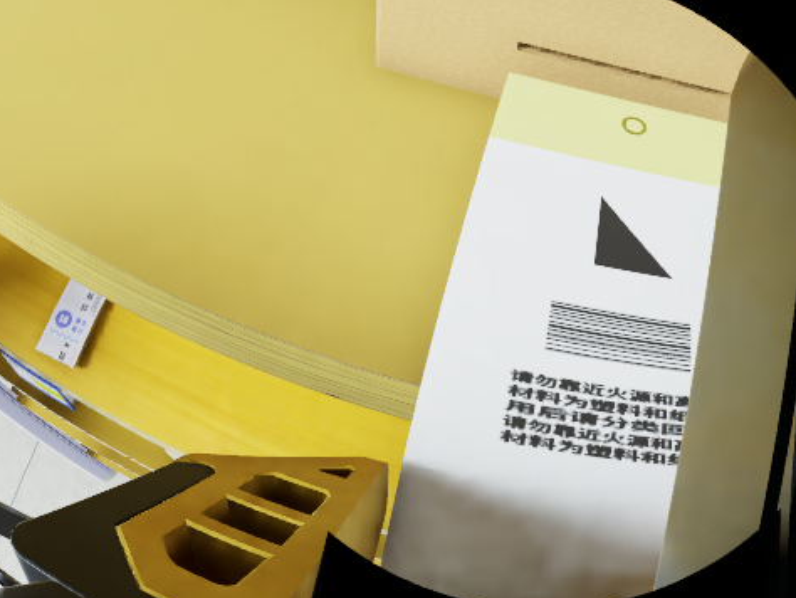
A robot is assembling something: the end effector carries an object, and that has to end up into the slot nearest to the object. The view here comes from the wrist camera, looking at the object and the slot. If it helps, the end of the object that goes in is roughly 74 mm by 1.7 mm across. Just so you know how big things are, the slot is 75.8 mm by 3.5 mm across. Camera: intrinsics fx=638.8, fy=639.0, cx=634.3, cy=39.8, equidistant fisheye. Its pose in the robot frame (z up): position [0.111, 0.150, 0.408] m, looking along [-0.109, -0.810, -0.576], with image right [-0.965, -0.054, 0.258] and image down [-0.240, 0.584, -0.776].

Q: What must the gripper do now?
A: Shift the object 0.26 cm further from the camera. Then slide it straight in.
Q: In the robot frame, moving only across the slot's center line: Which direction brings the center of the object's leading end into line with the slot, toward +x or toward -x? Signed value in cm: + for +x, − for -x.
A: -0.05
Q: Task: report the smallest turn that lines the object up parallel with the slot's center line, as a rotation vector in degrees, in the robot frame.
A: [1, 0, -1]
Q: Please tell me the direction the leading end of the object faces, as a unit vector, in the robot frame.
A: [0.01, -1.00, 0.02]
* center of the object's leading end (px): (635, 103)
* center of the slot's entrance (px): (637, 75)
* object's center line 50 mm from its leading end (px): (625, 248)
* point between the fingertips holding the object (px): (607, 520)
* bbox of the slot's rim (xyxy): [516, 41, 754, 106]
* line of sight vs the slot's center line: 39 deg
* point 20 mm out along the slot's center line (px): (633, 119)
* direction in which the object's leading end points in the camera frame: [0.05, -0.60, 0.80]
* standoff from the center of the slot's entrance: 1.60 cm
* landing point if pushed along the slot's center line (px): (638, 68)
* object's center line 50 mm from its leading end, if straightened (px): (623, 246)
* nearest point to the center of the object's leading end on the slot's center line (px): (634, 110)
